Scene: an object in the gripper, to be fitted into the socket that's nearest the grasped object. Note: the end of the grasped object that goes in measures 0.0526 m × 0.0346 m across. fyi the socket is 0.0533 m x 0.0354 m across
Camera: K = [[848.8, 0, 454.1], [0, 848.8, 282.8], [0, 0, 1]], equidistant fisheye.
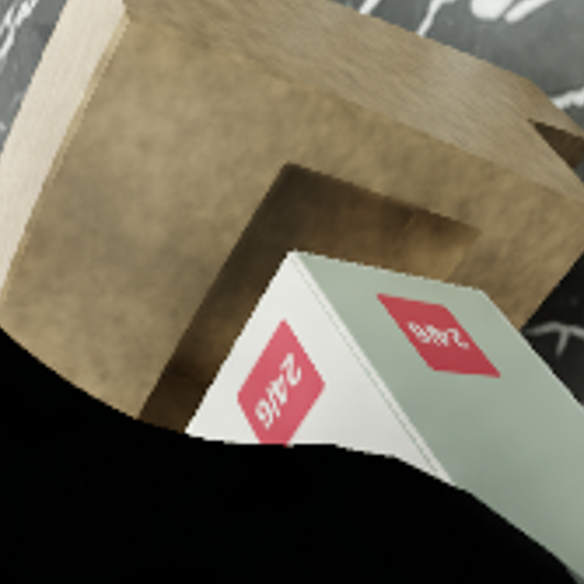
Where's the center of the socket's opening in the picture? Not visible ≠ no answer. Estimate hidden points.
[299, 335]

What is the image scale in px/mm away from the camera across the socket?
4.5

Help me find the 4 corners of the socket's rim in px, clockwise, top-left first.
[286, 159], [483, 230], [311, 458], [127, 435]

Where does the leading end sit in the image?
[300, 416]

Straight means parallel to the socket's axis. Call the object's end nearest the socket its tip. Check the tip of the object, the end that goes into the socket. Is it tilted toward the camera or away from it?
Toward the camera

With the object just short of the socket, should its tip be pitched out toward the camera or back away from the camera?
Back away from the camera

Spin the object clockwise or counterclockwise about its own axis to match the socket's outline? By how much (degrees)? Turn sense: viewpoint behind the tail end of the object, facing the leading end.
1° counterclockwise

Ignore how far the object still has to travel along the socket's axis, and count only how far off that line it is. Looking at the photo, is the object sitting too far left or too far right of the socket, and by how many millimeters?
Too far left, 4.2 mm

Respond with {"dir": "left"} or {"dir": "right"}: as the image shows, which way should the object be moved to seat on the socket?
{"dir": "right"}

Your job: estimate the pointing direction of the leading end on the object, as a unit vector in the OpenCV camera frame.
[-0.52, -0.62, 0.59]

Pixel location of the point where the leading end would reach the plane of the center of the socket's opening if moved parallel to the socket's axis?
[273, 347]

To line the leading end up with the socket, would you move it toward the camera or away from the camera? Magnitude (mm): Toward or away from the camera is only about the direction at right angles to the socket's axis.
0.3 mm toward
